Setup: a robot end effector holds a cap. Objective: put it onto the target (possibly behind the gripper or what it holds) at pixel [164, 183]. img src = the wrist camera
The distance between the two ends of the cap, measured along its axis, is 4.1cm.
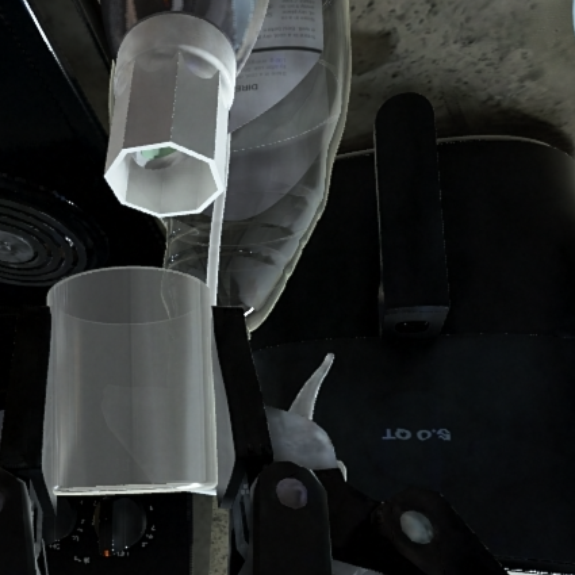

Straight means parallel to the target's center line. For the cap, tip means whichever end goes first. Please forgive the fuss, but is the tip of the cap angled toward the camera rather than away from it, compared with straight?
Yes
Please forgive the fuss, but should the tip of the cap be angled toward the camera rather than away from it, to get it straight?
No
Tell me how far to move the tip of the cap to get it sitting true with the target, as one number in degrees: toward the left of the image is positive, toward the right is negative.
-8°
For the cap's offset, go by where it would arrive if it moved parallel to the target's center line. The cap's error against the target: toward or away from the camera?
Toward
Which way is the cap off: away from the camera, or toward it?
toward
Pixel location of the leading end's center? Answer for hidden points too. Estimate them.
(129, 299)
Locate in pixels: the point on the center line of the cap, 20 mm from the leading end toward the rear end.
(131, 388)
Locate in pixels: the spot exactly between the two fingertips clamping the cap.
(130, 333)
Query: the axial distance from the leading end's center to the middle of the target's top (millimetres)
34.5
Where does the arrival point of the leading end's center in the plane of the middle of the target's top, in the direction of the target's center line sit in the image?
(144, 171)
